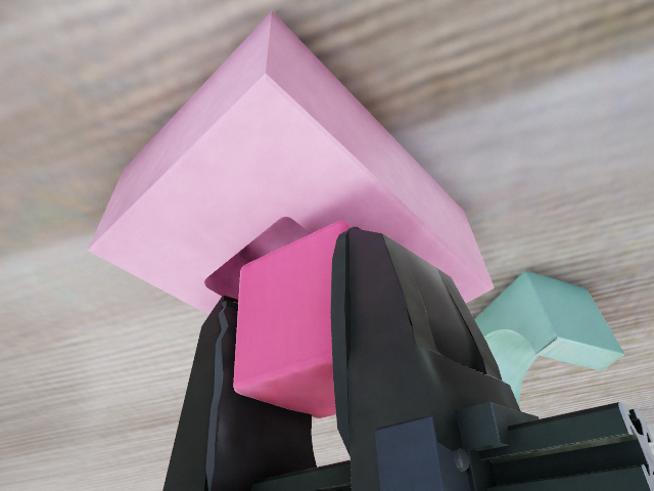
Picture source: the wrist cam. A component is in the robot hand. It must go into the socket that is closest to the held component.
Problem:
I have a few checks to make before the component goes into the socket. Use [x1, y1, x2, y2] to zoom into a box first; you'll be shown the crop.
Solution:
[150, 110, 530, 490]
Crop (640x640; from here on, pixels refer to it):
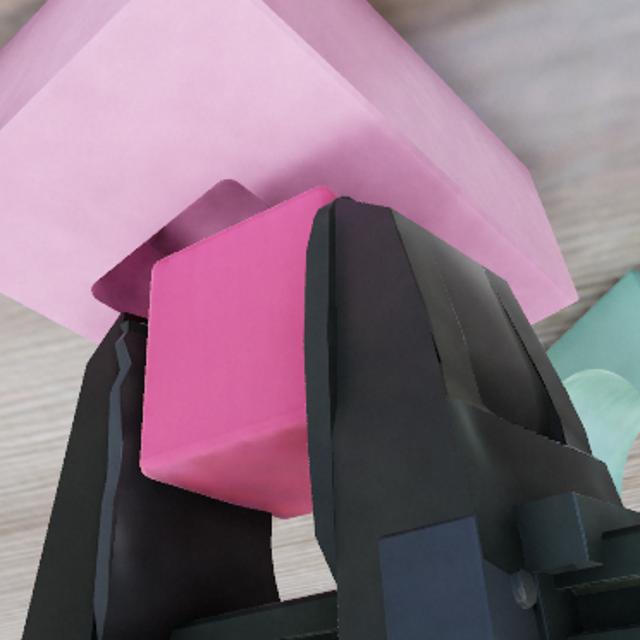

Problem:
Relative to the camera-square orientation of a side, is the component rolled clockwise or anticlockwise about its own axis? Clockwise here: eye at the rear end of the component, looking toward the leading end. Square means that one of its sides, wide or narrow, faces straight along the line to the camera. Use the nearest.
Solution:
anticlockwise

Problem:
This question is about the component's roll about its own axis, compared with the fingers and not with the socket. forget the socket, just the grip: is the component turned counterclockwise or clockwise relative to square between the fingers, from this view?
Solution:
clockwise

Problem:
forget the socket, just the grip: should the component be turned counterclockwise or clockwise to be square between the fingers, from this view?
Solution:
counterclockwise

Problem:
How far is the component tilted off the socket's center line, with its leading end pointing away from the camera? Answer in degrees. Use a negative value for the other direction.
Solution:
-12

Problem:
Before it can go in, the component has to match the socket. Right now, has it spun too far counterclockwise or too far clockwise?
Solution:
clockwise

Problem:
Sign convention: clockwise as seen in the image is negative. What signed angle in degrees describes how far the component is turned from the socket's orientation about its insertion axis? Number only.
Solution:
-7

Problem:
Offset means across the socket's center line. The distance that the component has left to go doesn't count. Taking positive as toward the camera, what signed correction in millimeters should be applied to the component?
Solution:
-9.0 mm
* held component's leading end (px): (295, 269)
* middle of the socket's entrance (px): (233, 290)
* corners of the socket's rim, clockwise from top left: (80, 290), (228, 174), (383, 291), (237, 380)
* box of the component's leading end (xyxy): [142, 177, 439, 337]
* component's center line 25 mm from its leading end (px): (306, 443)
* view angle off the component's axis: 59°
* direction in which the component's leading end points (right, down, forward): [-0.05, -0.83, 0.56]
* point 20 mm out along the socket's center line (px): (232, 403)
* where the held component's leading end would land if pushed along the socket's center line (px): (294, 247)
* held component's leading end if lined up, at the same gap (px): (233, 312)
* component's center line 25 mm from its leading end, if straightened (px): (305, 424)
